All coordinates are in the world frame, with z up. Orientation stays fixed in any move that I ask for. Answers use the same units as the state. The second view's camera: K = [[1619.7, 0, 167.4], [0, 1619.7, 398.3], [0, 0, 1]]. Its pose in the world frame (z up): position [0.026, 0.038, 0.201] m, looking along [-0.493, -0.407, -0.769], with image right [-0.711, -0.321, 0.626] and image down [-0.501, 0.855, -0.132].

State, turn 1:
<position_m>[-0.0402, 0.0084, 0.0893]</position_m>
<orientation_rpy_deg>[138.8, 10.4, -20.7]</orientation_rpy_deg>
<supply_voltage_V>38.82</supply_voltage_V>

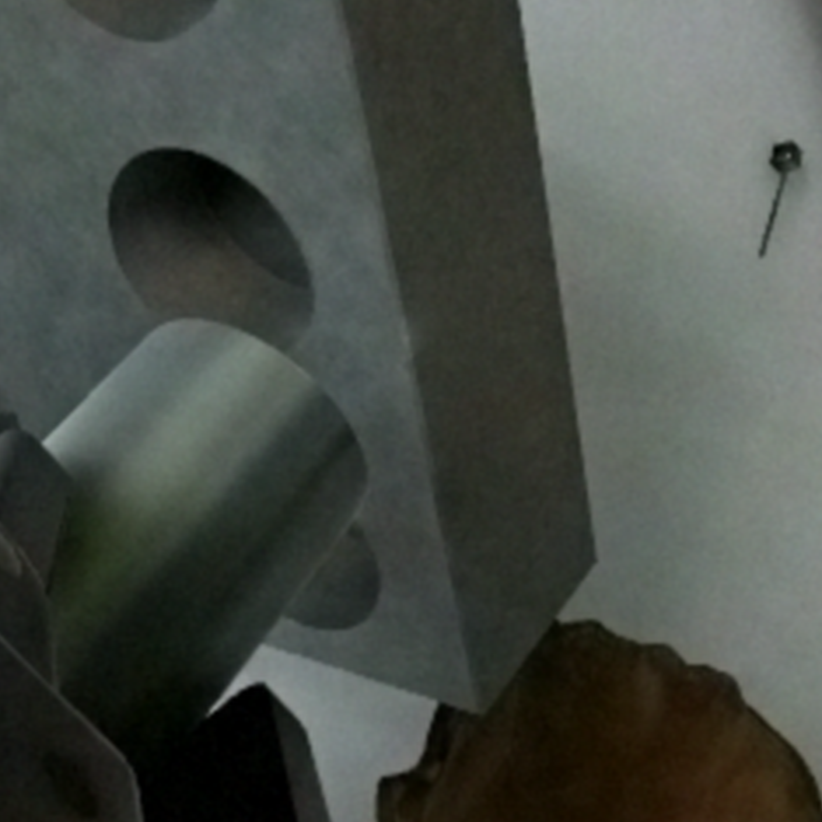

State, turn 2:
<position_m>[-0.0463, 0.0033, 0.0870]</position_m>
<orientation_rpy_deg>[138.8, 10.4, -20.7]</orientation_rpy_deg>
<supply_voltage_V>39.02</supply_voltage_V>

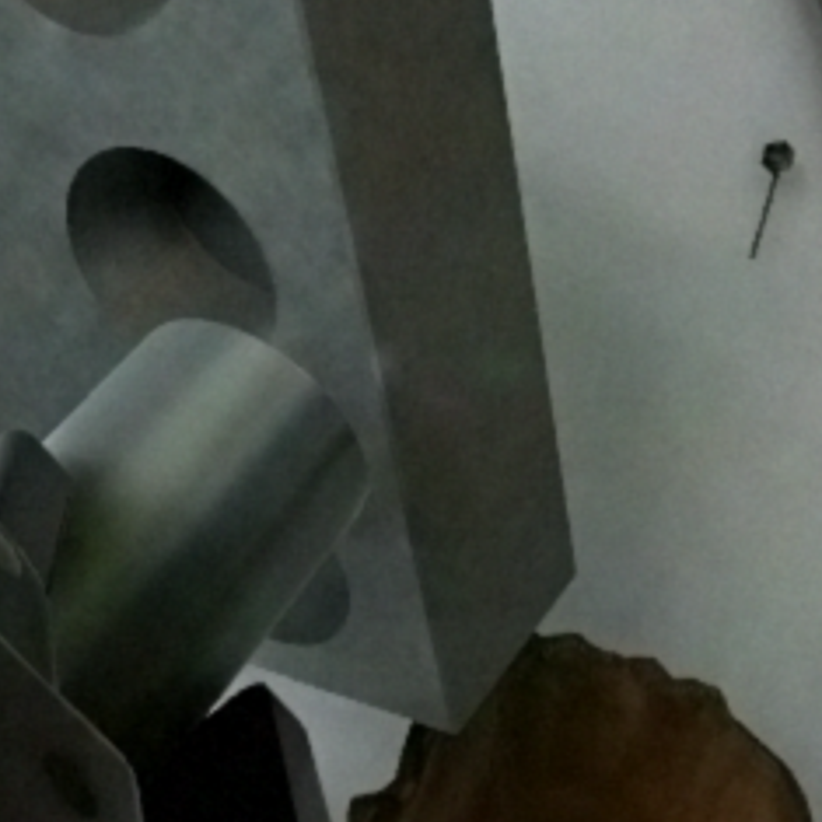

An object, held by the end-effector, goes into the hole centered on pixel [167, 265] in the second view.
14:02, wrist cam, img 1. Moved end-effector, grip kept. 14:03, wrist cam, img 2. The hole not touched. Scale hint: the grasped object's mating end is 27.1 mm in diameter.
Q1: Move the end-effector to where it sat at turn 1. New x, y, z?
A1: [-0.0402, 0.0084, 0.0893]
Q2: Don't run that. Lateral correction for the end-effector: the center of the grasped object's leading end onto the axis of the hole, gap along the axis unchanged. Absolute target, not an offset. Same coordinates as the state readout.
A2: [-0.0351, -0.0021, 0.0668]
